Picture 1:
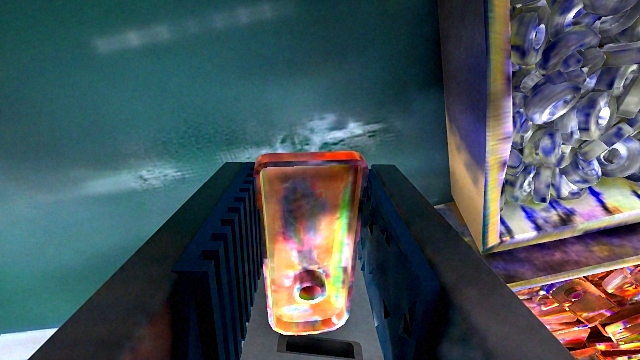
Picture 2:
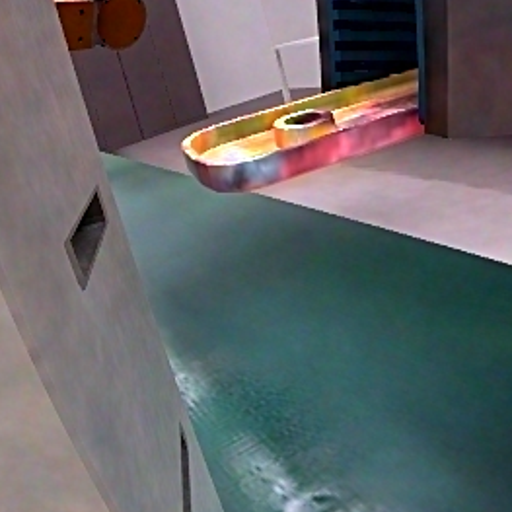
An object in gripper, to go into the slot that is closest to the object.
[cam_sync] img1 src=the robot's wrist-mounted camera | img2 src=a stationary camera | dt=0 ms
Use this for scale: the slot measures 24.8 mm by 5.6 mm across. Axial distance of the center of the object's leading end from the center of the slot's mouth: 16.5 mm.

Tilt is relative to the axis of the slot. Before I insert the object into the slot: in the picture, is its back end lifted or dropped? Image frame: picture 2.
Lifted
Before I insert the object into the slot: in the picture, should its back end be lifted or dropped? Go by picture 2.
Dropped
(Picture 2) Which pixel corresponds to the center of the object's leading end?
(191, 168)
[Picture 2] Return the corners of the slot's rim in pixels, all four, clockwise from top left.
(96, 191), (106, 221), (84, 281), (70, 240)
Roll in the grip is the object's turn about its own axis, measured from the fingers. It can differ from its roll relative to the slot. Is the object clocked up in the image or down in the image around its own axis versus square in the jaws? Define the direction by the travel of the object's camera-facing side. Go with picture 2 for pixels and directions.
Down
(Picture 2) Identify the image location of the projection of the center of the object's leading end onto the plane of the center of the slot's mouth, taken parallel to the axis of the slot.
(91, 196)
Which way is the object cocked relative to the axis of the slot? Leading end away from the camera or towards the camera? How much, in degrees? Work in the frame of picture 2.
Towards, 10°
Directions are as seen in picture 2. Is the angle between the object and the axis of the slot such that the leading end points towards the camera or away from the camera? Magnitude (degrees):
Towards, 10°
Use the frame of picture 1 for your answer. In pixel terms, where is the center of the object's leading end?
(308, 326)
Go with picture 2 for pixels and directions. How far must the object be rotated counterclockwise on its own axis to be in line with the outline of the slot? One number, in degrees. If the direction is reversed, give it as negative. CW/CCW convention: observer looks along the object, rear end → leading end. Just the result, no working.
-6
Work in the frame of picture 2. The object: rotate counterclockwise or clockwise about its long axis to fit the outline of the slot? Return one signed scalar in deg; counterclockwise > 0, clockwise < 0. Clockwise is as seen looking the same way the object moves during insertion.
-6
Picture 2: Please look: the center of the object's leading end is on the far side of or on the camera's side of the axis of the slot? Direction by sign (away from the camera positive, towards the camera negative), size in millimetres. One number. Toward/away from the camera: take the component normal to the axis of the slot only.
6.3
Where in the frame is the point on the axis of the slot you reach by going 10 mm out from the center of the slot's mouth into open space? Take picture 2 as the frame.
(156, 211)
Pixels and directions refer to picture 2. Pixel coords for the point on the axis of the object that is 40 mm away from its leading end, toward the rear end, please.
(402, 102)
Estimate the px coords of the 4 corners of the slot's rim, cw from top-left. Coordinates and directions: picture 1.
(287, 335), (353, 343), (354, 358), (285, 350)
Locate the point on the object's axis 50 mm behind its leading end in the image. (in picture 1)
(310, 200)
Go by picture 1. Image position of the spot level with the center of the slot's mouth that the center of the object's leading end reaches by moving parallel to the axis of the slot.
(300, 353)
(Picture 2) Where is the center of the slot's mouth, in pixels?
(91, 229)
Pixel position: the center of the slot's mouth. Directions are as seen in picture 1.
(320, 346)
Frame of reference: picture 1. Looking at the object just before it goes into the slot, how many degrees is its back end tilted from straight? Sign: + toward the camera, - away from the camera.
+3°
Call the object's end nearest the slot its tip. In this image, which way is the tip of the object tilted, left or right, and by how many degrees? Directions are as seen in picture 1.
Right, 9 degrees
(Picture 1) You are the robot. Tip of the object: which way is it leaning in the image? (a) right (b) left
a
